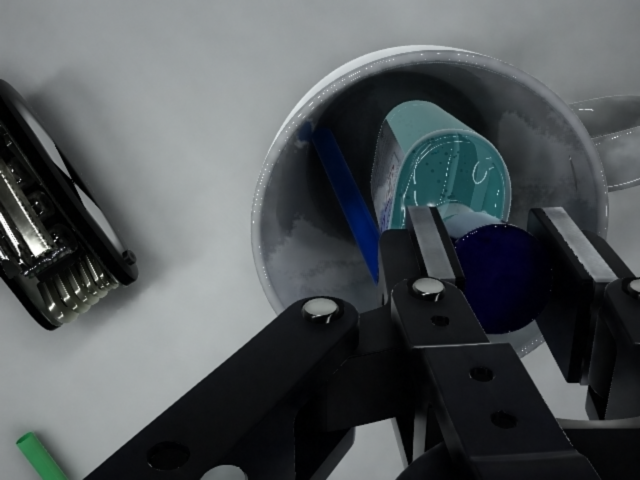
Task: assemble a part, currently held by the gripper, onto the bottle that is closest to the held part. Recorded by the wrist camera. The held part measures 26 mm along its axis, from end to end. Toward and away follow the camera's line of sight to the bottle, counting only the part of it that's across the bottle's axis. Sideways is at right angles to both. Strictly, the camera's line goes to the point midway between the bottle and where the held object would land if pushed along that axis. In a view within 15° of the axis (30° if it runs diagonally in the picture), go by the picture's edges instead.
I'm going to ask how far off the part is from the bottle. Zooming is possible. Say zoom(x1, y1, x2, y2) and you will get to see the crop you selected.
zoom(380, 150, 580, 350)
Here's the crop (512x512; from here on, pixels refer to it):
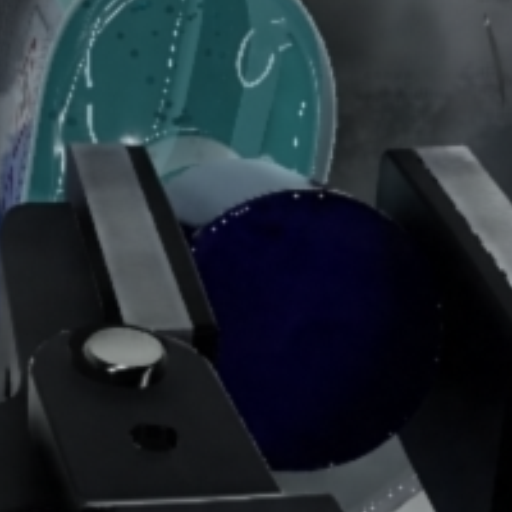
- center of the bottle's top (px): (188, 211)
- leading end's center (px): (233, 277)
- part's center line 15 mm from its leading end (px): (269, 307)
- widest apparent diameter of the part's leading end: 244 px
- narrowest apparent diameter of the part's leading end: 234 px
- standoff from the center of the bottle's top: 17 mm
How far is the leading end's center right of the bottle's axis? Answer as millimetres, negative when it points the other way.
1
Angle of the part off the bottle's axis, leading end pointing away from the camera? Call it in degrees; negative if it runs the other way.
7
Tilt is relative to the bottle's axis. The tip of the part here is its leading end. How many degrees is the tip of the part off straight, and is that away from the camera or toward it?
7°, away from the camera
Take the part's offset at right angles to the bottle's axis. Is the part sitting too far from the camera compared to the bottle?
Yes
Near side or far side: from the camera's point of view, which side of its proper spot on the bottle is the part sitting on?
Far side
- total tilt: 9°
